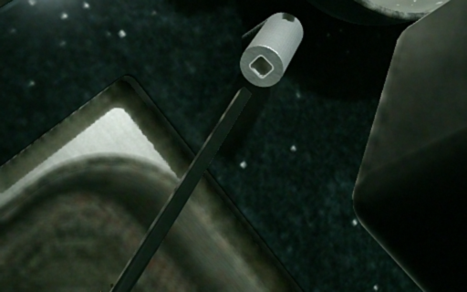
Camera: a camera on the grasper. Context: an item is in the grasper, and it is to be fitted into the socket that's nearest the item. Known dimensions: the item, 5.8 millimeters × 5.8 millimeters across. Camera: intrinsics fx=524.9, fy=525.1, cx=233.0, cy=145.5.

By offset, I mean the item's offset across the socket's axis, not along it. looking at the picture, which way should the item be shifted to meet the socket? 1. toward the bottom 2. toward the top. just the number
1
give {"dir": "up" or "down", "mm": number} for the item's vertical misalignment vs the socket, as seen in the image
{"dir": "up", "mm": 3.3}
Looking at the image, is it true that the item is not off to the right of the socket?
No
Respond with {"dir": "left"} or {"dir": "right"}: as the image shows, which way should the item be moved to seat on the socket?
{"dir": "left"}
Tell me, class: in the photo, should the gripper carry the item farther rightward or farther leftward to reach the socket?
It should carry it farther leftward.
